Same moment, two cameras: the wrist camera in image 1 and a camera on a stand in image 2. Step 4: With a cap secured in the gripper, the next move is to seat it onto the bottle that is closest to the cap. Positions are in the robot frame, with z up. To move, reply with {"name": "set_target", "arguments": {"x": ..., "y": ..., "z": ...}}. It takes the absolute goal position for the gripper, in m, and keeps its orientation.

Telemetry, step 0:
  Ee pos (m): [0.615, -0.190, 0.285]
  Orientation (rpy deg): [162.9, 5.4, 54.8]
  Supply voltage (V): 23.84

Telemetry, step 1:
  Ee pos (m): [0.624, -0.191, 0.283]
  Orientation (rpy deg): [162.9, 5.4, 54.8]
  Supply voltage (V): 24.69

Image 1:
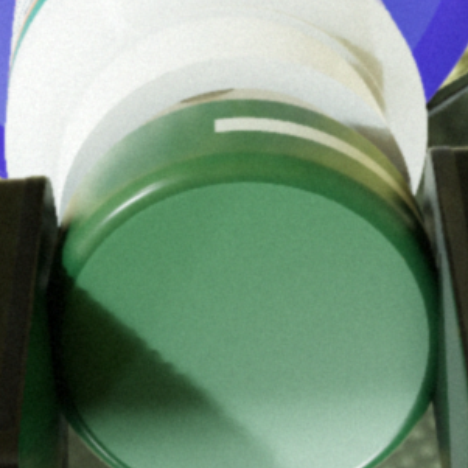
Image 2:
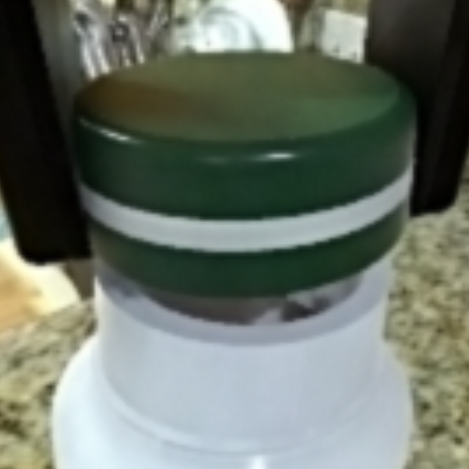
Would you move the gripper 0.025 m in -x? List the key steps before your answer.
Now at [0.624, -0.191, 0.283]
Move by [-0.025, 0.000, 0.000]
x: 0.624 - 0.025 = 0.599
y: -0.191 + 0.000 = -0.191
z: 0.283 + 0.000 = 0.283
=> {"name": "set_target", "arguments": {"x": 0.599, "y": -0.191, "z": 0.283}}
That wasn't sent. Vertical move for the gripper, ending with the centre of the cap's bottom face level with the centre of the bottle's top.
{"name": "set_target", "arguments": {"x": 0.624, "y": -0.191, "z": 0.275}}
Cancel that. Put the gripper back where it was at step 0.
{"name": "set_target", "arguments": {"x": 0.615, "y": -0.190, "z": 0.285}}
